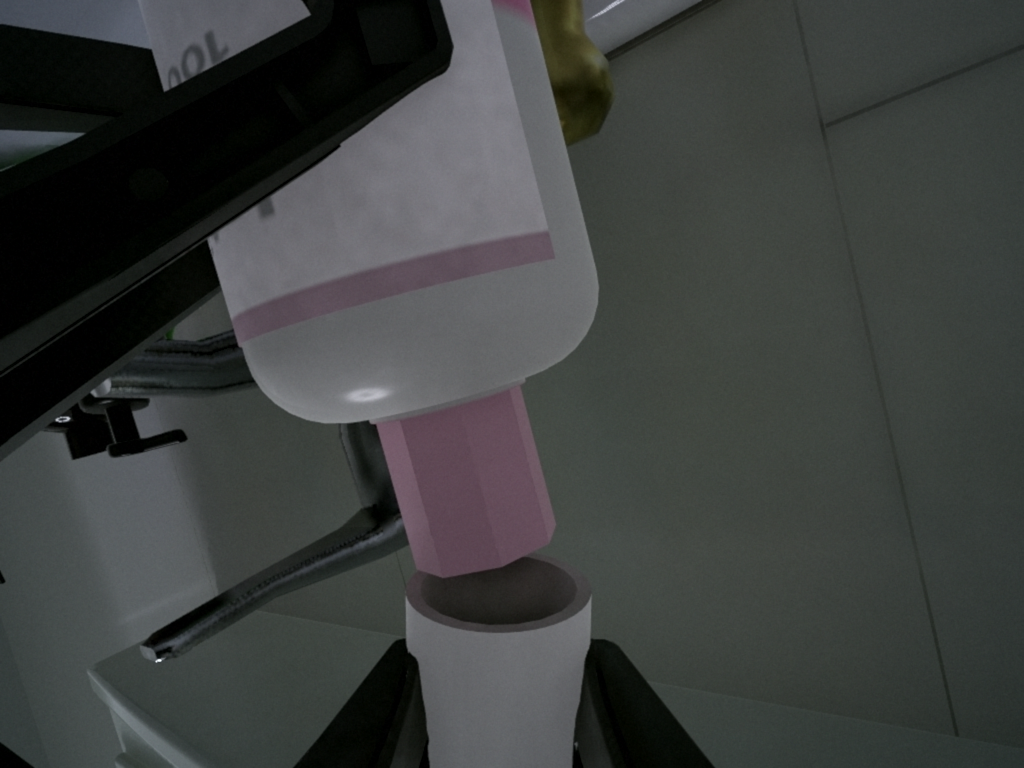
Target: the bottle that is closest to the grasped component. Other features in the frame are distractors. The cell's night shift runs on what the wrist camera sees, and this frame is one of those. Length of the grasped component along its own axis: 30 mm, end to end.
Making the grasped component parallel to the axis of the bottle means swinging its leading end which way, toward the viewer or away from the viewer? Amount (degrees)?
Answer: Away, 7°
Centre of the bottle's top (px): (488, 546)
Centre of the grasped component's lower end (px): (498, 586)
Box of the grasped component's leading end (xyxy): [405, 549, 591, 632]
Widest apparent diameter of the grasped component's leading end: 186 px
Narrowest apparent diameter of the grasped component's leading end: 83 px
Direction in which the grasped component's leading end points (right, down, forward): [0.01, -0.99, -0.17]
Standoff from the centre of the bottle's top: 0.5 cm
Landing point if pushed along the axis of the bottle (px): (488, 547)
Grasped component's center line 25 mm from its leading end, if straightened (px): (547, 766)
